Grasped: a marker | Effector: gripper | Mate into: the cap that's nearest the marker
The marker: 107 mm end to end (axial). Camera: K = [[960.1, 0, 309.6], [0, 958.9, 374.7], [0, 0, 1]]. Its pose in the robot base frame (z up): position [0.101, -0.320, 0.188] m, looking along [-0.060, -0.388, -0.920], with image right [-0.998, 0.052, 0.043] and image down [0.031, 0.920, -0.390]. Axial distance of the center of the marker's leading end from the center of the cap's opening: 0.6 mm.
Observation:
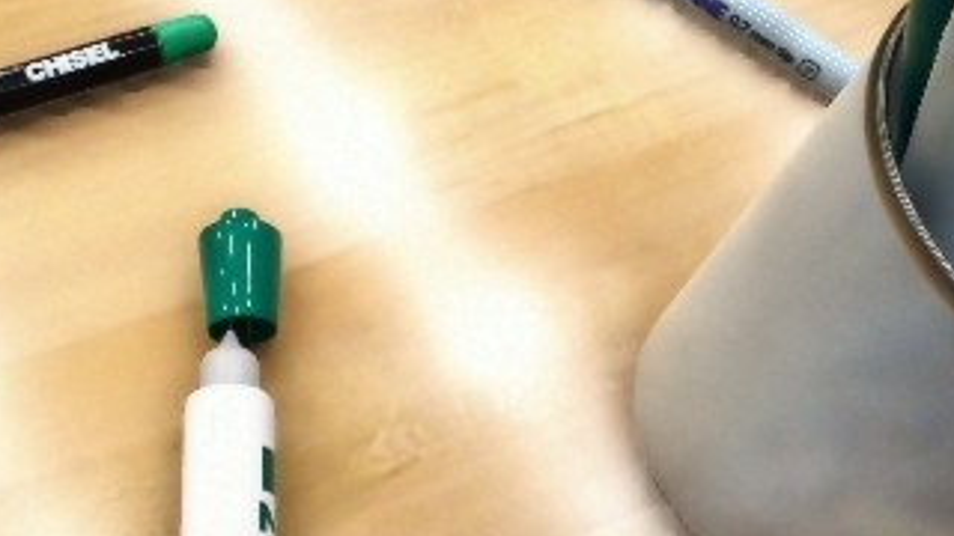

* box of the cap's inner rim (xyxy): [209, 316, 275, 345]
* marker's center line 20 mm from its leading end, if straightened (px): [232, 422]
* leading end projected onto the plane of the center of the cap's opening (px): [230, 328]
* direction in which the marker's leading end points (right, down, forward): [-0.03, -0.92, 0.40]
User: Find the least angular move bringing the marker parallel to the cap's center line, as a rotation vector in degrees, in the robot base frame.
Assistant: [-1, 0, 1]
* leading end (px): [230, 330]
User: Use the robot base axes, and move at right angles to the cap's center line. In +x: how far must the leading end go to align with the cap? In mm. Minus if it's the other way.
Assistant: -2.5
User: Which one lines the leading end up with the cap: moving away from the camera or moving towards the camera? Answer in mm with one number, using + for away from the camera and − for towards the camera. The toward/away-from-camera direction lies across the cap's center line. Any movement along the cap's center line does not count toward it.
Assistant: 1.6
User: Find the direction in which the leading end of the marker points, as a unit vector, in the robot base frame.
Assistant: [-0.02, -1.00, -0.01]
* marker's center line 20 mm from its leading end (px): [229, 422]
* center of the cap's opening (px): [242, 331]
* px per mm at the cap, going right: 4.9
